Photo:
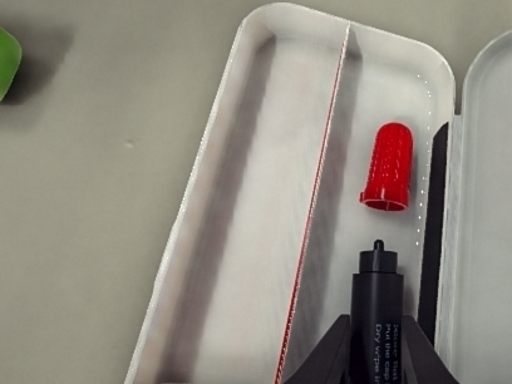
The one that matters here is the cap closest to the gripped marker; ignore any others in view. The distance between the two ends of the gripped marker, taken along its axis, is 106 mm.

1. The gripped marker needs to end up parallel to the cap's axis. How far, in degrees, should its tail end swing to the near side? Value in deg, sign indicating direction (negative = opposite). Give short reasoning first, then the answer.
If it were straight, the gripped marker would be seen about 82° from end-on
It's seen about 80° from end-on
Its tail end leans 82 - 80 = 2° to the near side, so its leading end points to the far side
=> -2
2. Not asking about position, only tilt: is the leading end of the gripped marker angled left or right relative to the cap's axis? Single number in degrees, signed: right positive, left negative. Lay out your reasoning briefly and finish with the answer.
Leading end at [379, 238]
30 mm back along its center line: [376, 329]
If it were straight, that would be at [366, 328]
The difference has a component of 10.0 px right
At about 3.01 px/mm, that's 10.0 / 3.01 = 3.3 mm
Its tail end leans asin(3.3 / 30) = 6° that way, so its leading end points left
=> -6
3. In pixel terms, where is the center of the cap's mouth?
[384, 205]
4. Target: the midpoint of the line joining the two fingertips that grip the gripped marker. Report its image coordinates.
[375, 330]
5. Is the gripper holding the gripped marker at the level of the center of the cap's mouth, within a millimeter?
no
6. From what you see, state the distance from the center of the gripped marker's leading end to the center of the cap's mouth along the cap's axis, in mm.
13.0
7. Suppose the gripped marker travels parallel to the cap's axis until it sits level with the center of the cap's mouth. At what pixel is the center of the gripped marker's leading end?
[384, 204]
